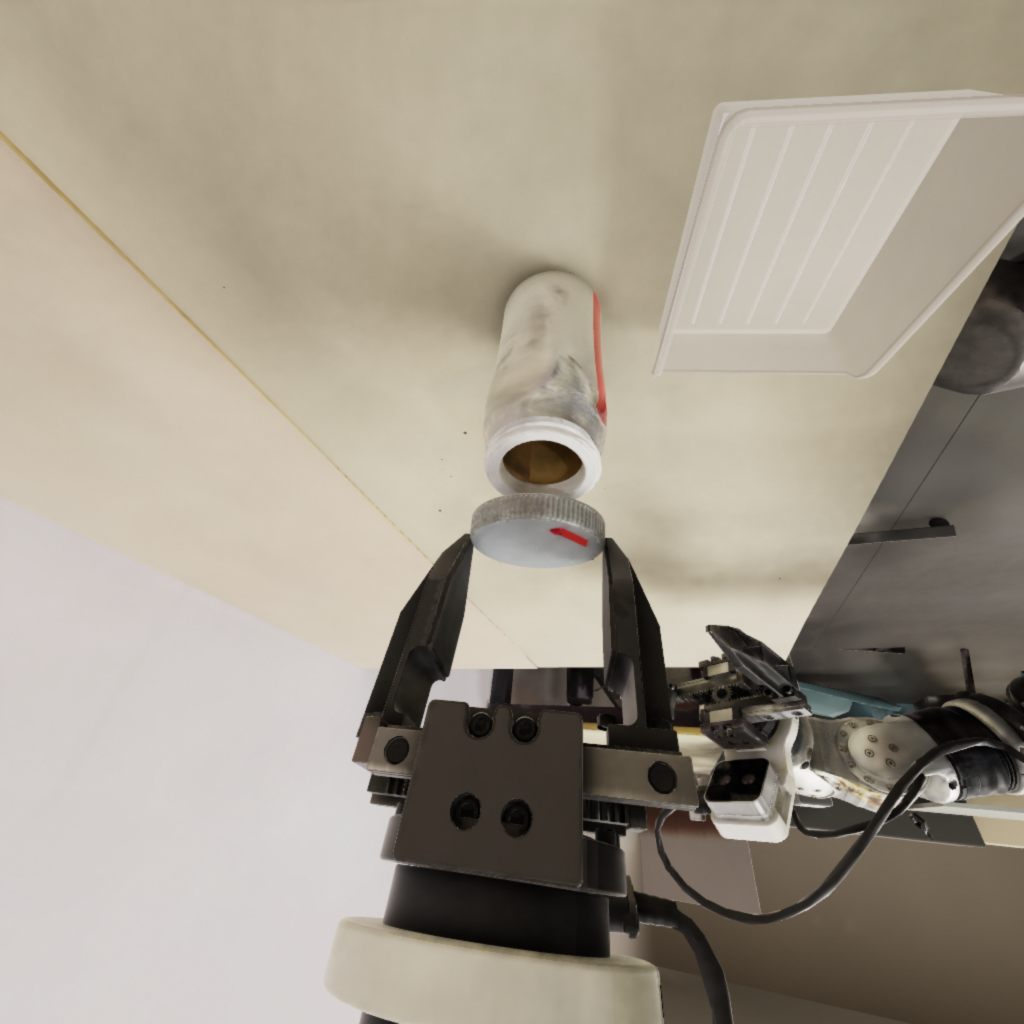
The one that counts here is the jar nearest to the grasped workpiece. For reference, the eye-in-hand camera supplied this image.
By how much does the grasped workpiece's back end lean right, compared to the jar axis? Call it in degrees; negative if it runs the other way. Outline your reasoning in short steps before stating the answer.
Leading end at [537, 524]
10 mm back along its center line: [536, 549]
If it were straight, that would be at [536, 547]
The difference has a component of 0.2 px right
At about 2.69 px/mm, that's 0.2 / 2.69 = 0.1 mm
Its back end leans asin(0.1 / 10) = 1° that way, so its leading end points left
=> 1
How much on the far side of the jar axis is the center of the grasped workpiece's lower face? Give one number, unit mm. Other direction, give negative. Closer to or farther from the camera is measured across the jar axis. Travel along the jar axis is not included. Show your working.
Leading end at [537, 524], jar at [541, 473]
Gap along the axis ≈ 16.2 mm
Pushed straight on, it lands at [540, 491]
Its miss has a component of 18.3 px away from the camera
Scale that way ≈ 1.61 px/mm
Offset = 18.3 / 1.61 = 11.4 mm
=> 11.4
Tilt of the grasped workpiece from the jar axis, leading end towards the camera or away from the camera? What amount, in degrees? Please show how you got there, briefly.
If it were straight, the grasped workpiece would be seen about 56° from end-on
It's seen about 65° from end-on
Its back end leans 65 - 56 = 9° away from the camera, so its leading end points towards the camera
=> 9° towards
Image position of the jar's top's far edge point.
[538, 507]
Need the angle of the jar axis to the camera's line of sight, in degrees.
49
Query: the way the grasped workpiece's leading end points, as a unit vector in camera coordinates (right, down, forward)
[0.08, -0.89, 0.45]
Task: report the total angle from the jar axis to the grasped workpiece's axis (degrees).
9
